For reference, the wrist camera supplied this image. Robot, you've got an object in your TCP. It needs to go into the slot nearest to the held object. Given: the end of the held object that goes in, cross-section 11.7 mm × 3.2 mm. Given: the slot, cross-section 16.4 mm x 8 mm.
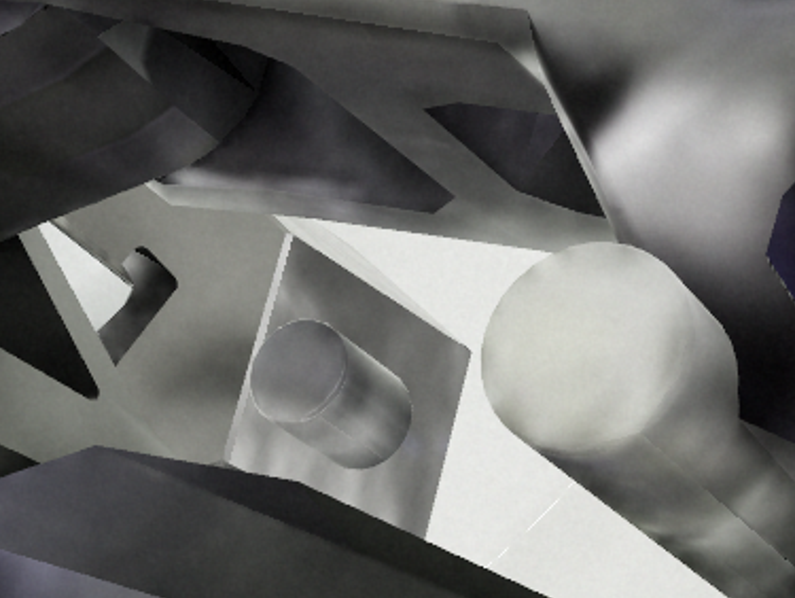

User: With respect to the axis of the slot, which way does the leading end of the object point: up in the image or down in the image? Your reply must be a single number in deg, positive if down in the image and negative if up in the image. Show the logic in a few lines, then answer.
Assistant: Leading end at (92, 320)
10 mm back along its center line: (22, 268)
If it were straight, that would be at (18, 281)
The difference has a component of 13.4 px up in the image
At about 11.35 px/mm, that's 13.4 / 11.35 = 1.2 mm
Its tail end leans asin(1.2 / 10) = 7° that way, so its leading end points down in the image
Final answer: 7

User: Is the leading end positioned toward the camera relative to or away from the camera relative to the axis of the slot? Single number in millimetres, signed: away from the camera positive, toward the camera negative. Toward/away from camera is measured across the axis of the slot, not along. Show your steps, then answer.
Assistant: Leading end at (92, 320), slot at (108, 327)
Gap along the axis ≈ 6.6 mm
Pushed straight in, it lands at (137, 344)
Its miss has a component of 33.3 px toward the camera
Scale that way ≈ 7.29 px/mm
Offset = 33.3 / 7.29 = 4.6 mm
Final answer: -4.6

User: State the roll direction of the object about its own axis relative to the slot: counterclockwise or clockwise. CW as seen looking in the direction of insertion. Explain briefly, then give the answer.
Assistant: Across its leading end, its midline runs from (48, 359) to (136, 280)
Matched to the slot, that would run from (51, 364) to (132, 275)
So it's rolled about 9° clockwise
Final answer: Clockwise

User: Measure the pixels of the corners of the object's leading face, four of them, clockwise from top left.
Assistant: (43, 349), (131, 270), (142, 290), (53, 370)

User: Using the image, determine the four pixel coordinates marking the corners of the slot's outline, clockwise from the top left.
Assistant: (140, 240), (180, 283), (75, 416), (39, 370)

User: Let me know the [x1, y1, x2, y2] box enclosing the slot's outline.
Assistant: [39, 240, 180, 416]

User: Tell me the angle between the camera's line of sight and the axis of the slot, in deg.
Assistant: 46

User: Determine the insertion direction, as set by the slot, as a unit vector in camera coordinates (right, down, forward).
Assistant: [0.65, 0.39, 0.66]

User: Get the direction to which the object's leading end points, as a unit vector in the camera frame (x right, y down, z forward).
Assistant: [0.61, 0.50, 0.61]

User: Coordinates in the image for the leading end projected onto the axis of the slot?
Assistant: (63, 304)
